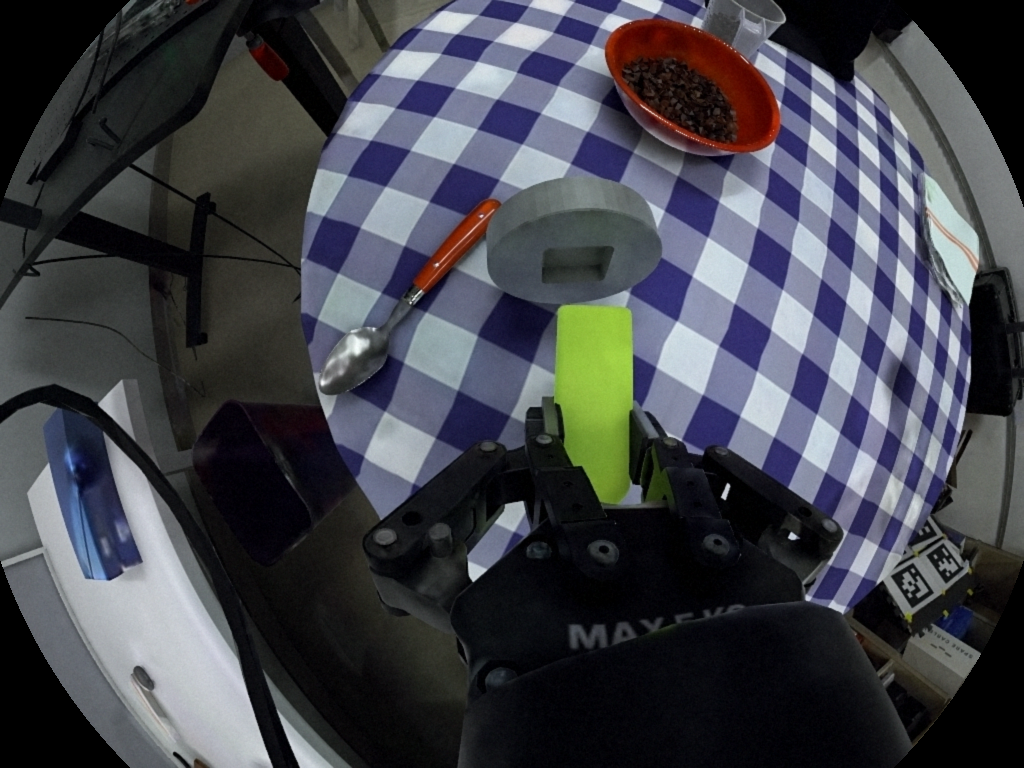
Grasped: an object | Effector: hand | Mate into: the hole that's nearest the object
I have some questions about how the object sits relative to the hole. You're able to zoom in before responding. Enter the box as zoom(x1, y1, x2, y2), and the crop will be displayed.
zoom(460, 230, 760, 530)
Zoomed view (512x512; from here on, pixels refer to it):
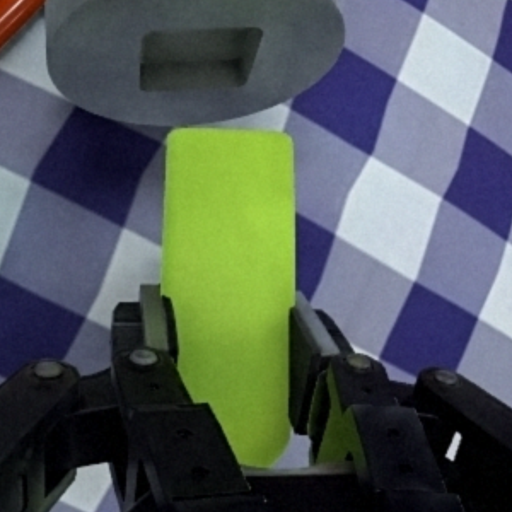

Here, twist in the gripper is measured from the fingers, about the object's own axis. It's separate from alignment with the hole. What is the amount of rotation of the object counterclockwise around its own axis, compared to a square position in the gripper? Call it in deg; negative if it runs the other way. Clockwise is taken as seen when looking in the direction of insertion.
7

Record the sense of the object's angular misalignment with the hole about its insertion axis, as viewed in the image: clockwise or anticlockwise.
anticlockwise

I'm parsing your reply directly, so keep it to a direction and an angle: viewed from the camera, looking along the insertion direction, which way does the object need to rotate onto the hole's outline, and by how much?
clockwise 5°

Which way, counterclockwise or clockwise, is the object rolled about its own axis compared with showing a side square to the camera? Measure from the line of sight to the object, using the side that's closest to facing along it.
clockwise

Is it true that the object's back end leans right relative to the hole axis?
no

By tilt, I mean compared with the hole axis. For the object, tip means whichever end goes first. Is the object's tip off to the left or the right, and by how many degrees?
The right, 8°
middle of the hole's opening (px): (198, 61)
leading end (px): (227, 149)
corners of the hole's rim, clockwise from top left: (141, 31), (265, 27), (245, 87), (139, 92)
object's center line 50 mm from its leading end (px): (223, 326)
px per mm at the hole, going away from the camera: 1.7
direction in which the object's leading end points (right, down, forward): [0.07, -0.98, 0.21]
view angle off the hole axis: 59 deg
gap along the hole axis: 2.98 cm
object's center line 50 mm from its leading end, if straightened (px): (248, 325)
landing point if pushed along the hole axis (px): (212, 60)
